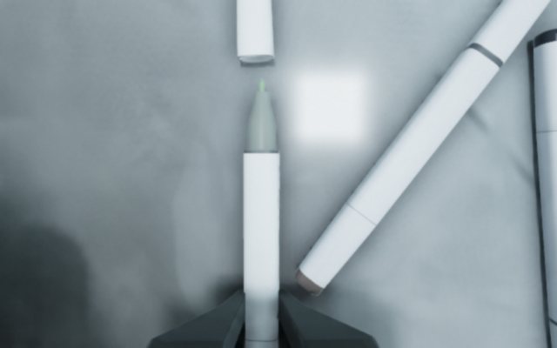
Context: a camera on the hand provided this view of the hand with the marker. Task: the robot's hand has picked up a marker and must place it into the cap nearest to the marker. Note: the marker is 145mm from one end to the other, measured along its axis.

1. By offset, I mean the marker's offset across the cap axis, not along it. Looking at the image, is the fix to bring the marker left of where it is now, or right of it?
The fix is to bring it left.

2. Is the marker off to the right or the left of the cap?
It's off to the right.

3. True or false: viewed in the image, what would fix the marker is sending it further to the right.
False

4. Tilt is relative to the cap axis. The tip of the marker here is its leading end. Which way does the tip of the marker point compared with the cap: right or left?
Right

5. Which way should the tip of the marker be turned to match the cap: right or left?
Left
